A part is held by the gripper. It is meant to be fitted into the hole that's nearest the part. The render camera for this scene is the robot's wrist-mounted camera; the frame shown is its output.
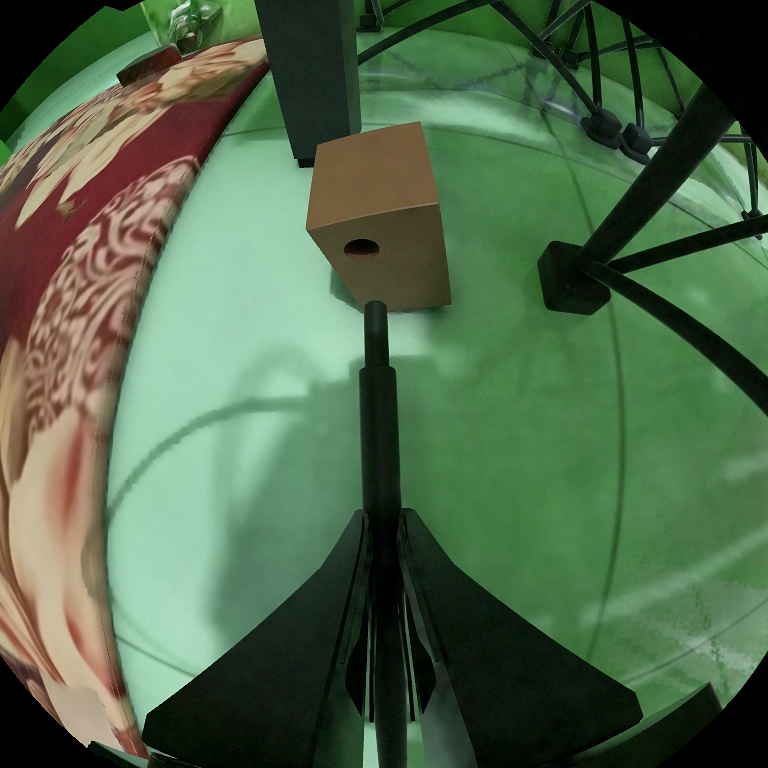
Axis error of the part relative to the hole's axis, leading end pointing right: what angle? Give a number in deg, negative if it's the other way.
0
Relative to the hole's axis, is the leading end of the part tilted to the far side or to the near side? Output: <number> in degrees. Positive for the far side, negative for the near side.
-1
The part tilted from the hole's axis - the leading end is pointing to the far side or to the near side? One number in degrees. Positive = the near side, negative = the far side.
+1
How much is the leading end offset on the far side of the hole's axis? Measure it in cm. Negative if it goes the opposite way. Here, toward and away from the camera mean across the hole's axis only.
+0.18
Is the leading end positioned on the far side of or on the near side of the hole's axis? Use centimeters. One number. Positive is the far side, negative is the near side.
+0.18
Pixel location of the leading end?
(375, 304)
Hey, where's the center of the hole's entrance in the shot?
(361, 250)
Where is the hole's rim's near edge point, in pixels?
(361, 238)
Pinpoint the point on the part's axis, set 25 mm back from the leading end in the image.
(377, 377)
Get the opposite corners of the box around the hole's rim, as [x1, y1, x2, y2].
[343, 238, 379, 260]
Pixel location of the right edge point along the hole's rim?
(379, 249)
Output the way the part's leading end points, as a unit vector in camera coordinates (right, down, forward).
[-0.04, -0.97, 0.22]
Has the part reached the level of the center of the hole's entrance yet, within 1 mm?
no
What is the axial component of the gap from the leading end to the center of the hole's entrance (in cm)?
2.20
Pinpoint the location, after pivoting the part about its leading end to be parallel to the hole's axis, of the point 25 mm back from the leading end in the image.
(377, 377)
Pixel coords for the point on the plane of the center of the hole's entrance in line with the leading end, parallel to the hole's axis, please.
(373, 252)
